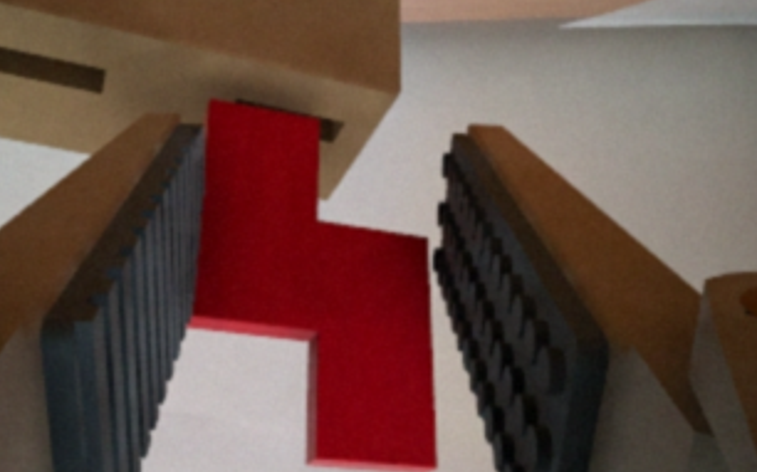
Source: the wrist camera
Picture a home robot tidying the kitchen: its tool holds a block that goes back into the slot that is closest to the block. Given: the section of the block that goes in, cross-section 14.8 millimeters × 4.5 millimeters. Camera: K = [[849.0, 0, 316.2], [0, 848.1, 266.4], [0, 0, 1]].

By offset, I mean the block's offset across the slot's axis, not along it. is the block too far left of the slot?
yes
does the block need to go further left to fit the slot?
no
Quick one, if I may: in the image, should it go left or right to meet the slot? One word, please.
right
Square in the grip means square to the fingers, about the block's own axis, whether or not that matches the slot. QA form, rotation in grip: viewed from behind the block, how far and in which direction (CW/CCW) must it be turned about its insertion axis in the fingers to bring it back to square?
16° CCW
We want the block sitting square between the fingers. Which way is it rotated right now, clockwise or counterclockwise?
Right now it's rotated clockwise, by 16°.
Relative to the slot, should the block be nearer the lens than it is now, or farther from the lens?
Farther
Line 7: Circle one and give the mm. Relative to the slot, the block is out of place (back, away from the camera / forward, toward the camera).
Forward, toward the camera, 5.8 mm
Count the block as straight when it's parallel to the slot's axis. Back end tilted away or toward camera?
away
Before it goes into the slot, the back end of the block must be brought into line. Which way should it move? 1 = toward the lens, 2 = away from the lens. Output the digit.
1
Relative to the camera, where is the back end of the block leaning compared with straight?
Away from the camera
